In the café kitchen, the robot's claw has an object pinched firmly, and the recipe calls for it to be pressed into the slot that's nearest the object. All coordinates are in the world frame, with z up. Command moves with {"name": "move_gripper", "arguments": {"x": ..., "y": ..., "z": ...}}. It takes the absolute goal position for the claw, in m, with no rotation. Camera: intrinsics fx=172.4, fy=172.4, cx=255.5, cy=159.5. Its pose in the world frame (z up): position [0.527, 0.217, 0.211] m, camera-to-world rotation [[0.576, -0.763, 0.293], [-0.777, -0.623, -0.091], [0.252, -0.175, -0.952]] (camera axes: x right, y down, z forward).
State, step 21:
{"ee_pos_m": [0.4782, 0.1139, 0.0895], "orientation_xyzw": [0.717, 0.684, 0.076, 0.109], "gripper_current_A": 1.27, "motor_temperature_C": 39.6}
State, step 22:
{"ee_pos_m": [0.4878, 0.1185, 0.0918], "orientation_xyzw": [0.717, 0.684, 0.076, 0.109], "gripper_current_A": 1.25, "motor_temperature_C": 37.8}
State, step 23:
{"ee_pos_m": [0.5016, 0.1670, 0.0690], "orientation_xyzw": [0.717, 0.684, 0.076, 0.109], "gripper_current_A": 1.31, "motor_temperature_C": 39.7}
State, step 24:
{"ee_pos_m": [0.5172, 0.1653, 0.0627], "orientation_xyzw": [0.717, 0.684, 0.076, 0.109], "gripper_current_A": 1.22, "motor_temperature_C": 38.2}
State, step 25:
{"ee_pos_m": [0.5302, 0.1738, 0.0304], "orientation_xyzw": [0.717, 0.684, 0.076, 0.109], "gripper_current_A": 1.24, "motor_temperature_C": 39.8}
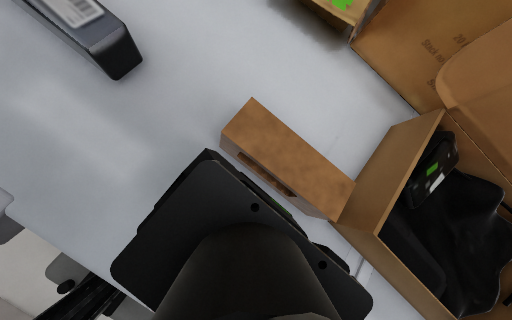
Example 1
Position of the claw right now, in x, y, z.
[0.5302, 0.1738, 0.0304]
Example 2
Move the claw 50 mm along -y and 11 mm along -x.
{"name": "move_gripper", "arguments": {"x": 0.5192, "y": 0.1238, "z": 0.0304}}
